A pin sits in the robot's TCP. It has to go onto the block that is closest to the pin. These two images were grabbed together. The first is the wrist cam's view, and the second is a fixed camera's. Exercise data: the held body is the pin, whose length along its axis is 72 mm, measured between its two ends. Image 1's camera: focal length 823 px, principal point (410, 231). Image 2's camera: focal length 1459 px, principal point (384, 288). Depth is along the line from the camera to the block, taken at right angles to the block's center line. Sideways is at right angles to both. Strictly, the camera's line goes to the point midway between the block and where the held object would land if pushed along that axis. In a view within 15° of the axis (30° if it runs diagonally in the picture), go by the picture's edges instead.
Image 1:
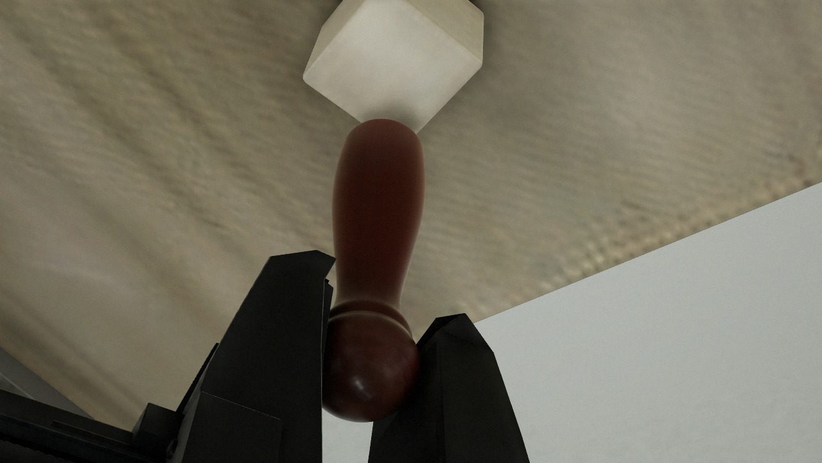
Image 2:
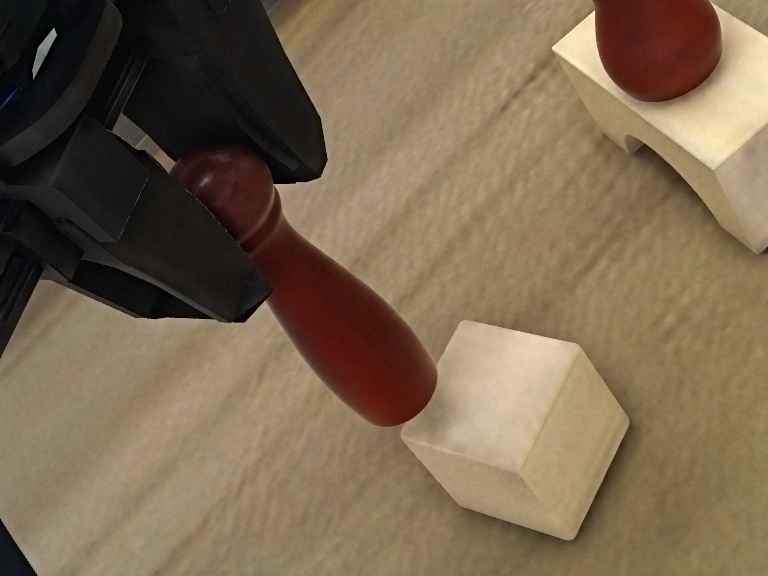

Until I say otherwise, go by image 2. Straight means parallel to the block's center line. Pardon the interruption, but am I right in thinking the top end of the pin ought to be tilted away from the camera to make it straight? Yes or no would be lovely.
Yes
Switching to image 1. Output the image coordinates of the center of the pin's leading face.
(383, 152)
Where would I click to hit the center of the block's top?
(391, 73)
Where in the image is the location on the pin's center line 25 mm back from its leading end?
(376, 220)
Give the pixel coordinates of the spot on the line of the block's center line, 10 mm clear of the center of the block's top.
(387, 96)
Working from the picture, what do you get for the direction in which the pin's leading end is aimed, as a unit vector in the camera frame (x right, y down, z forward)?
[0.03, -0.61, 0.79]
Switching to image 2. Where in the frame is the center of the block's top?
(486, 389)
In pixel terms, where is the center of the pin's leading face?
(398, 388)
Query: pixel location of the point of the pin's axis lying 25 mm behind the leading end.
(334, 320)
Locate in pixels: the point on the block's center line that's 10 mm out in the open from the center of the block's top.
(463, 362)
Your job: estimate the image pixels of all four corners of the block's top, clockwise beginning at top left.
(459, 315), (579, 341), (515, 470), (395, 435)
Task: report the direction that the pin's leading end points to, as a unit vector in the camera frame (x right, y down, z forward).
[0.47, 0.54, 0.70]
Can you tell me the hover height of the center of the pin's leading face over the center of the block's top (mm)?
9.1
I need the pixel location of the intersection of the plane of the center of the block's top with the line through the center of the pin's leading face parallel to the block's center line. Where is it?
(419, 411)
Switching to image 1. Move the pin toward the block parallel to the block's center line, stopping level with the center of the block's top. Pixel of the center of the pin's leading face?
(386, 130)
